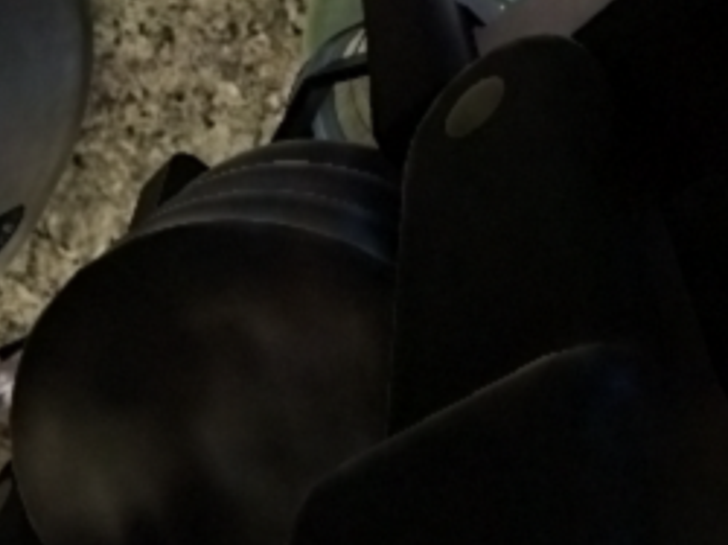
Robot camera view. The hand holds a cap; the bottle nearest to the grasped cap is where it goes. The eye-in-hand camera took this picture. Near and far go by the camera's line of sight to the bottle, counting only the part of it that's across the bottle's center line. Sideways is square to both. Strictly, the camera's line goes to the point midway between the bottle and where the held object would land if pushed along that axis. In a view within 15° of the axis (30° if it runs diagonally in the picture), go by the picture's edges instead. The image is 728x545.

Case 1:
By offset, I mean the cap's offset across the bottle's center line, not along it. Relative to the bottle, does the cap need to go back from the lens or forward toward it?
Forward toward the lens, 2 mm.
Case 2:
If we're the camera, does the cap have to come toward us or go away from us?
toward us
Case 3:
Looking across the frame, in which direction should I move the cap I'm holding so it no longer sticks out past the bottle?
To the left.
